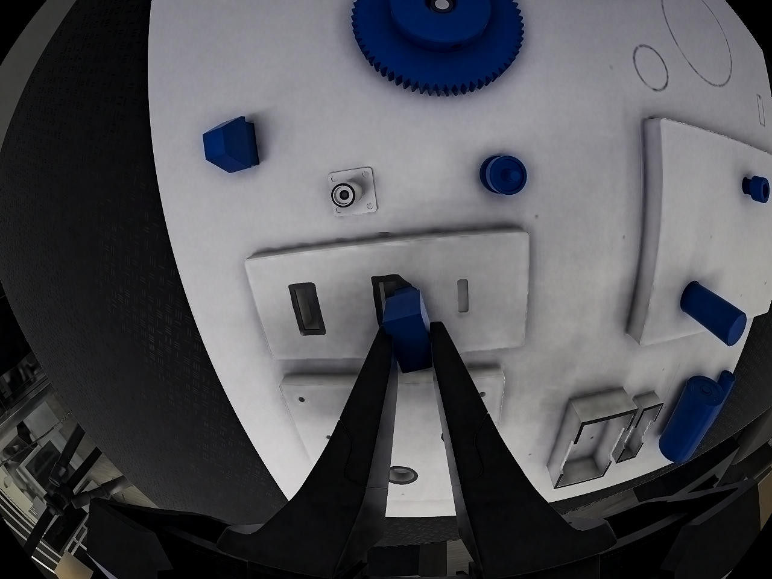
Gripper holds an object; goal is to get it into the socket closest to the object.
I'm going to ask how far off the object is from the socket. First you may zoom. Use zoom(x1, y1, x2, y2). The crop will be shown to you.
zoom(350, 240, 460, 350)
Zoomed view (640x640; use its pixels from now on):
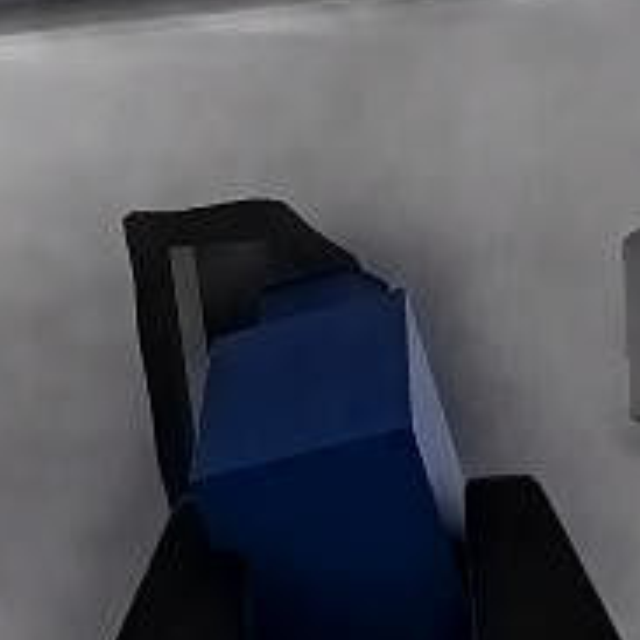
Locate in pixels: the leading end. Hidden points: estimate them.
(357, 380)
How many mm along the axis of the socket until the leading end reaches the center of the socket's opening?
2.5 mm
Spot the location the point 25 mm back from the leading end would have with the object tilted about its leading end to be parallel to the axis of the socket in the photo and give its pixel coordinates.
(346, 576)
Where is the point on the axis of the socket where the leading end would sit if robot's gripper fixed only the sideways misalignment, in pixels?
(253, 384)
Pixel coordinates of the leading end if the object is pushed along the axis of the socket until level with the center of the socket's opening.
(358, 364)
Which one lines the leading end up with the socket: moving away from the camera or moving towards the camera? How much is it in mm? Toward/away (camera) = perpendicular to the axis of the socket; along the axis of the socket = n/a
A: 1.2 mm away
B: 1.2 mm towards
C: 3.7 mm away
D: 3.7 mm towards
A
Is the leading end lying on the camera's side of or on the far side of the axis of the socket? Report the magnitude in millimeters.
camera's side, 1.2 mm
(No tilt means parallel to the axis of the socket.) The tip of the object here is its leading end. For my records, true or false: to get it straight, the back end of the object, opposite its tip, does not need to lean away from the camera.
True
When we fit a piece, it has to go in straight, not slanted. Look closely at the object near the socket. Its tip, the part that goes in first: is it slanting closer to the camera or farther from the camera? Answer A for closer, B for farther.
A
